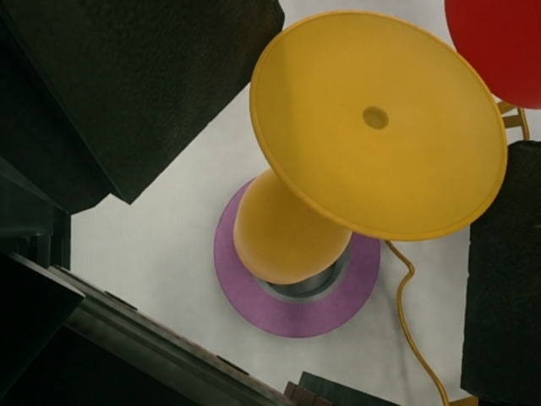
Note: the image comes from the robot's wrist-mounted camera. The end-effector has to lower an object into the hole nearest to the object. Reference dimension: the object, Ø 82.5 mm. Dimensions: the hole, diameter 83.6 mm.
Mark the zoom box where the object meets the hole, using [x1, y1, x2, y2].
[100, 76, 430, 406]
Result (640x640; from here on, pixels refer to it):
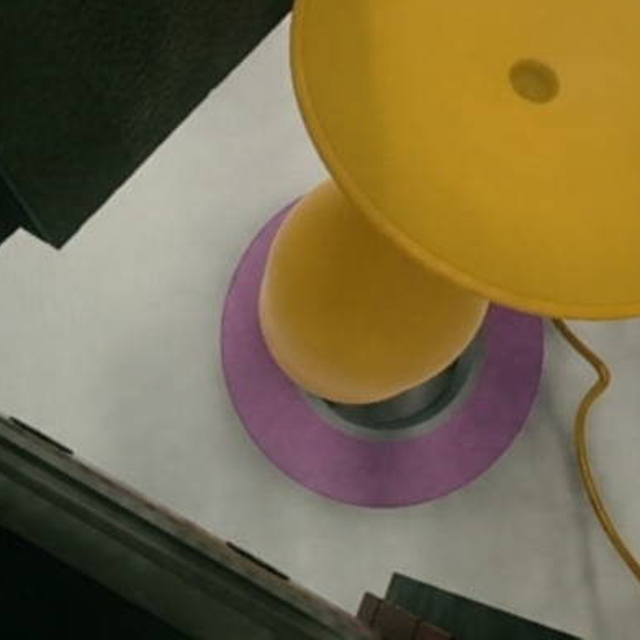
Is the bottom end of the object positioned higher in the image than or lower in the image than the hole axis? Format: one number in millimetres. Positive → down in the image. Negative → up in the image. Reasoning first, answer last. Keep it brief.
Leading end at [353, 305], hole at [387, 334]
Gap along the axis ≈ 8.6 mm
Pushed straight in, it lands at [351, 305]
Its miss has a component of 29.1 px up in the image
Scale that way ≈ 2.23 px/mm
Offset = 29.1 / 2.23 = 13.0 mm
Answer: -13.0
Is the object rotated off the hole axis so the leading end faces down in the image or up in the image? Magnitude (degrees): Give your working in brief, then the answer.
Leading end at [353, 305]
50 mm back along its center line: [378, 275]
If it were straight, that would be at [373, 303]
The difference has a component of 27.9 px up in the image
At about 2.9 px/mm, that's 27.9 / 2.9 = 9.6 mm
Its rear end leans asin(9.6 / 50) = 11° that way, so its leading end points down in the image
Answer: 11° down
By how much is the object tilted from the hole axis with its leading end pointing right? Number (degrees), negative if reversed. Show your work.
Leading end at [353, 305]
50 mm back along its center line: [378, 275]
If it were straight, that would be at [373, 303]
The difference has a component of 5.6 px right
At about 2.85 px/mm, that's 5.6 / 2.85 = 2.0 mm
Its rear end leans asin(2.0 / 50) = 2° that way, so its leading end points left
Answer: -2
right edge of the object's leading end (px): [444, 306]
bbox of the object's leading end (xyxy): [259, 217, 444, 403]
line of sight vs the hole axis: 12°
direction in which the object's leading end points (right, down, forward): [-0.13, 0.32, 0.94]
